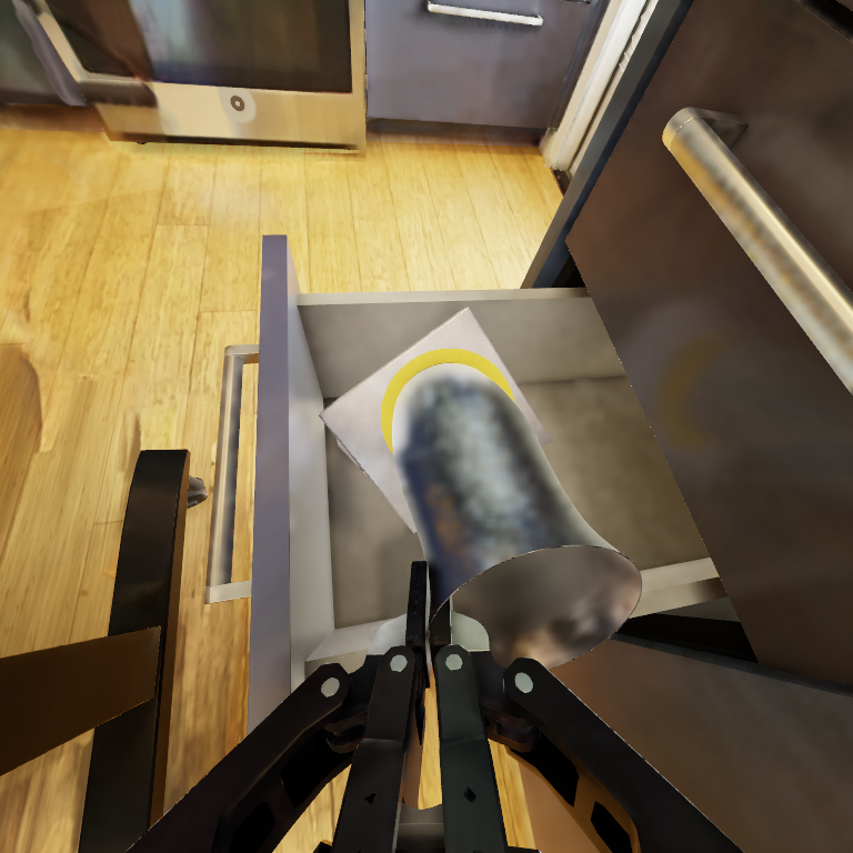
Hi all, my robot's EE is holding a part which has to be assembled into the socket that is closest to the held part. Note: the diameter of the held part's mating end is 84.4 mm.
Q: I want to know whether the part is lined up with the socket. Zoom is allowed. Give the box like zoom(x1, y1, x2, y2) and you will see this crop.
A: zoom(250, 200, 760, 710)
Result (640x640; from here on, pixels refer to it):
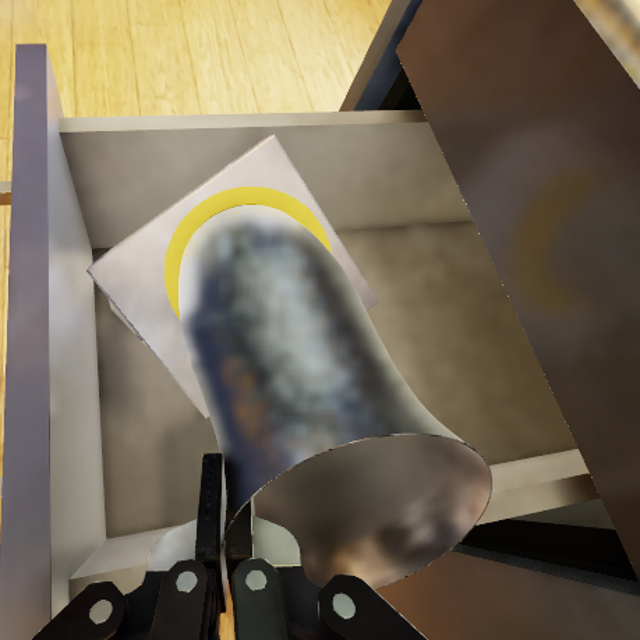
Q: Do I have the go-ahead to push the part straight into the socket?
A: Not yet. Swing the part's tail end 4.8° left and 16.8° up in the image, pivoting on its leading end. Move the part 3.7 mm right and 6.6 mm down in the image. Then push it straight in.
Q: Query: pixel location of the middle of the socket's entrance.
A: (249, 273)
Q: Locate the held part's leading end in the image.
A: (246, 267)
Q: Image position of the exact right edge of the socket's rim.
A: (316, 272)
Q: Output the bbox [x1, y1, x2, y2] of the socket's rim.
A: [181, 204, 316, 336]
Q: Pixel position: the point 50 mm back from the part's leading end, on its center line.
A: (267, 315)
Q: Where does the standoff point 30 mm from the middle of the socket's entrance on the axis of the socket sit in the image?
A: (256, 284)
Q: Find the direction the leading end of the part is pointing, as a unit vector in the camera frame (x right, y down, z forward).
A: [-0.15, -0.51, 0.85]
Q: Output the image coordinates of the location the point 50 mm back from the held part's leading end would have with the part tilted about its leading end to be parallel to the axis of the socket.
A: (260, 288)
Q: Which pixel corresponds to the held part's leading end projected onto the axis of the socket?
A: (252, 278)
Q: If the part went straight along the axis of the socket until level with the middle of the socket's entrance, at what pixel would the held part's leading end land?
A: (243, 262)
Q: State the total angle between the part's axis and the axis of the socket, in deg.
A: 17.5°
